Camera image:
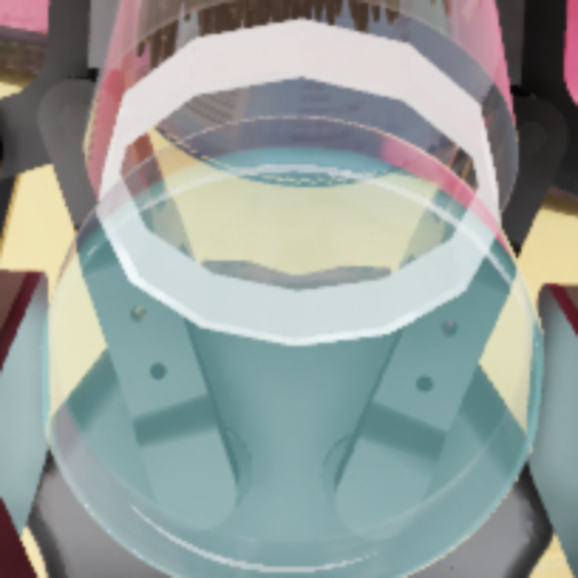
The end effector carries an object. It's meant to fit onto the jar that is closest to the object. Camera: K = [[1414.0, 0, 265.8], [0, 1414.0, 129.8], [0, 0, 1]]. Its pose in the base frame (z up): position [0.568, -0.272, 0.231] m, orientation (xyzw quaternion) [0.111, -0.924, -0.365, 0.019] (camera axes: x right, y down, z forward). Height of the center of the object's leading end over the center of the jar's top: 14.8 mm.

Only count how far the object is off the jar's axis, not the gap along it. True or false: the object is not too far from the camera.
False
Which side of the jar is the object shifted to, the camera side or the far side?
The far side, 4.2 mm.
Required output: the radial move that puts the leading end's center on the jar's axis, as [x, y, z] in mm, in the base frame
[0.6, -4.2, 0.0]
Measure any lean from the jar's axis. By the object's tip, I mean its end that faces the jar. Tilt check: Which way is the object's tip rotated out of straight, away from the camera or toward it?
The tip is rotated 24° away from the camera.
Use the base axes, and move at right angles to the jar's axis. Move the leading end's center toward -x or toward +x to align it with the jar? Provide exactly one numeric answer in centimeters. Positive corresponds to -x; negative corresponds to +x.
-0.06
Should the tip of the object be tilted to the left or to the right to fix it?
The tip should be tilted to the right.
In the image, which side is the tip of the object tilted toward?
Left
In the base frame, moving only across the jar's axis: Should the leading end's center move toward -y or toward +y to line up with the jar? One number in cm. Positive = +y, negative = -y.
-0.42
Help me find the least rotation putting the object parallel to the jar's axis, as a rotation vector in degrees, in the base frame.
[-24, -3, 0]
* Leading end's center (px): (289, 340)
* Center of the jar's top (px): (297, 220)
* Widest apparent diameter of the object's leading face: 476 px
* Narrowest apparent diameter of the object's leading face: 427 px
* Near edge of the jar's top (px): (303, 68)
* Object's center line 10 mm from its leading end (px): (291, 383)
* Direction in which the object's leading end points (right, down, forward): [-0.01, -0.32, 0.95]
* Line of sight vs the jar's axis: 47°
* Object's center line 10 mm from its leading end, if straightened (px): (286, 412)
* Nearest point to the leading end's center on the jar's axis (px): (293, 316)
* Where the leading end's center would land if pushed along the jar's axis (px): (293, 244)
